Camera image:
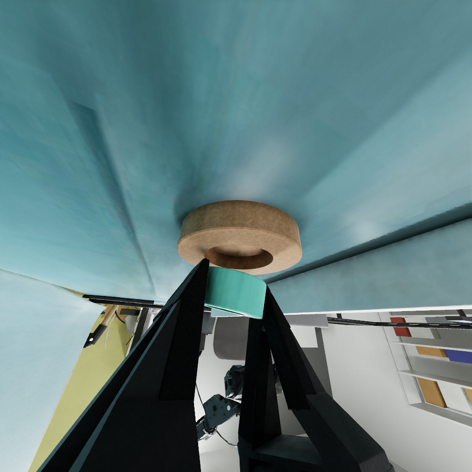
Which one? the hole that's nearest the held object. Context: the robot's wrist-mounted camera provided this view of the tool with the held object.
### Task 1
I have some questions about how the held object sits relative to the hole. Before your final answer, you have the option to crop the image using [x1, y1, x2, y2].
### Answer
[110, 190, 270, 350]
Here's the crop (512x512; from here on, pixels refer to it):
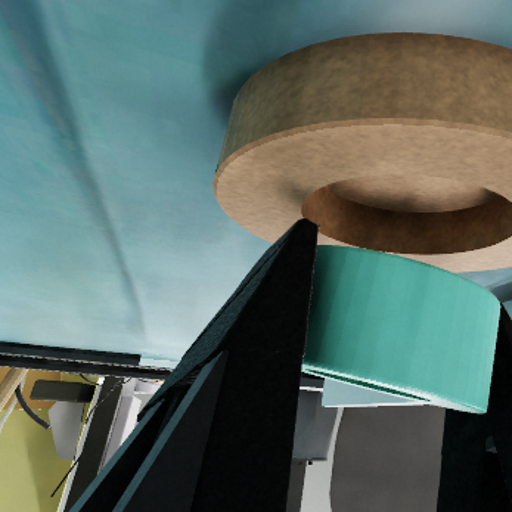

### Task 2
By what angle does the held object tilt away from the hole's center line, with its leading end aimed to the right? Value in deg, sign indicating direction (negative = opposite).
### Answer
10

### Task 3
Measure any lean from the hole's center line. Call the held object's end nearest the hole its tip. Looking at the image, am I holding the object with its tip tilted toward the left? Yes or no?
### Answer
No

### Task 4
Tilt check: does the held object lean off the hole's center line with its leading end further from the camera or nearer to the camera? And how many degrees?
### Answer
Nearer, 1°

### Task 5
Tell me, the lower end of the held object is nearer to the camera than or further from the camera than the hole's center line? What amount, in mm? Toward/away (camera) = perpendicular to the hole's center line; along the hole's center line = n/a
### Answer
Nearer, 1.0 mm

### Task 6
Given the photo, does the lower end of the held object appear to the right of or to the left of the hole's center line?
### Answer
Left

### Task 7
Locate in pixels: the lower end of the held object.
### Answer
[392, 282]

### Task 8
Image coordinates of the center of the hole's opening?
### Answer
[410, 222]

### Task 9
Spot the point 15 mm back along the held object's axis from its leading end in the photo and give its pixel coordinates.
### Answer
[373, 362]

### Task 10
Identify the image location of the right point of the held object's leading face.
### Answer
[499, 307]

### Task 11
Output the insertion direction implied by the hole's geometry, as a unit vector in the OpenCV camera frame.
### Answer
[0.05, -0.88, 0.48]

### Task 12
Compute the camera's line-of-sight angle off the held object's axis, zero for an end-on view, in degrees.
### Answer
78°

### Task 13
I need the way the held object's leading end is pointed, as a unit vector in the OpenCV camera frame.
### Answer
[0.22, -0.86, 0.45]

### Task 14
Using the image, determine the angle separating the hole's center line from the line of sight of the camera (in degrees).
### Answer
70°

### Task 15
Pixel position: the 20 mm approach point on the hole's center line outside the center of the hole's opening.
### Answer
[405, 319]

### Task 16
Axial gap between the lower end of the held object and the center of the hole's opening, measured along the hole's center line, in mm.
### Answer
13.4 mm

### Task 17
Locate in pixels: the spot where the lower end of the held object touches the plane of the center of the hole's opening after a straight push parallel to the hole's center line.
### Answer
[396, 219]
